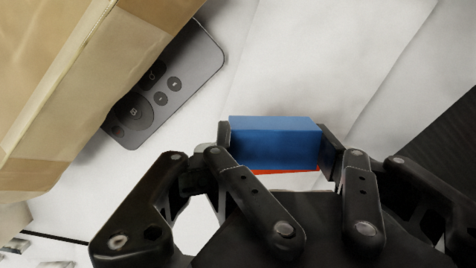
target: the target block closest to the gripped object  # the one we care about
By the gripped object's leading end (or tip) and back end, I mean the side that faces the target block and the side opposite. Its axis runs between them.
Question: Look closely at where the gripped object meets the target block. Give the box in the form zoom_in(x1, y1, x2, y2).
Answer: zoom_in(170, 0, 390, 220)
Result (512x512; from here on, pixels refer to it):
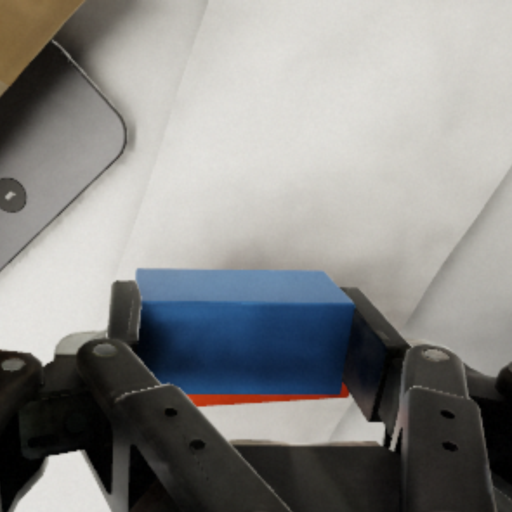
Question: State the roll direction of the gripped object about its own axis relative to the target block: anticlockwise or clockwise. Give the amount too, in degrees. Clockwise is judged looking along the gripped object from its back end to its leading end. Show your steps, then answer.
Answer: Across its leading end, its midline runs from (135,309) to (318,311)
Matched to the target block, that would run from (136,325) to (319,295)
So it's rolled about 11° clockwise
Answer: clockwise, 11 degrees
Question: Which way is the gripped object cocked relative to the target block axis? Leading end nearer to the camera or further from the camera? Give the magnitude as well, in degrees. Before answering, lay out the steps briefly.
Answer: Leading end at (227,310)
20 mm back along its center line: (237,337)
If it were straight, that would be at (225,341)
The difference has a component of 4.1 px nearer to the camera
At about 3.03 px/mm, that's 4.1 / 3.03 = 1.4 mm
Its back end leans asin(1.4 / 20) = 4° that way, so its leading end points further from the camera
Answer: further, 4 degrees
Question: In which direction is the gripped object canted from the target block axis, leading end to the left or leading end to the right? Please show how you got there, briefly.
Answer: Leading end at (227,310)
20 mm back along its center line: (237,337)
If it were straight, that would be at (225,341)
The difference has a component of 11.7 px to the right
At about 3.52 px/mm, that's 11.7 / 3.52 = 3.3 mm
Its back end leans asin(3.3 / 20) = 9° that way, so its leading end points to the left
Answer: left
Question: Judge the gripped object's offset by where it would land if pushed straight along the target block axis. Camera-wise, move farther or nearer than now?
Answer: Farther
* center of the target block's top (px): (260,371)
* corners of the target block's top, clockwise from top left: (170,343), (348,328), (350,399), (182,409)
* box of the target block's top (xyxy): [170, 328, 350, 409]
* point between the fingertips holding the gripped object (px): (231,305)
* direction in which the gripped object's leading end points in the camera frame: [-0.03, -0.38, 0.92]
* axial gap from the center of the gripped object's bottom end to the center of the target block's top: 7.5 mm
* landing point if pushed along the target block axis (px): (228,300)
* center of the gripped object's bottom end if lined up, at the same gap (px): (261,383)
